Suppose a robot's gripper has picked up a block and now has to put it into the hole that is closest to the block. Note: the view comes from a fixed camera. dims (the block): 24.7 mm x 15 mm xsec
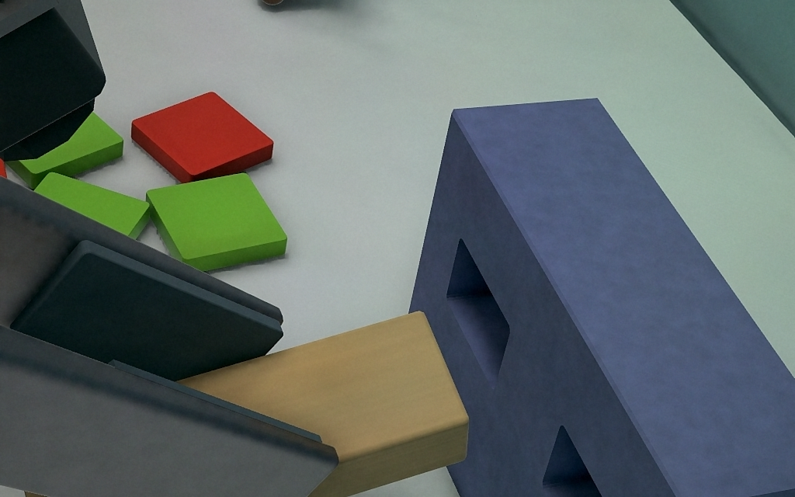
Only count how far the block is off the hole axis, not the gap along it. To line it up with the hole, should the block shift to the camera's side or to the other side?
the other side

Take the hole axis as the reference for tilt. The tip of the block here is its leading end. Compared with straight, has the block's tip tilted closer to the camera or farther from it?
Closer to the camera.

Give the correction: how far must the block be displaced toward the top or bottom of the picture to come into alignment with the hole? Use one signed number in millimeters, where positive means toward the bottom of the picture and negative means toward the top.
-12.2 mm

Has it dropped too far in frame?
Yes

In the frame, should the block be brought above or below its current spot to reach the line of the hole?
Above

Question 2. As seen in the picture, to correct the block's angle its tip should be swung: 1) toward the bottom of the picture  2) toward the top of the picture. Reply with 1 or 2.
1
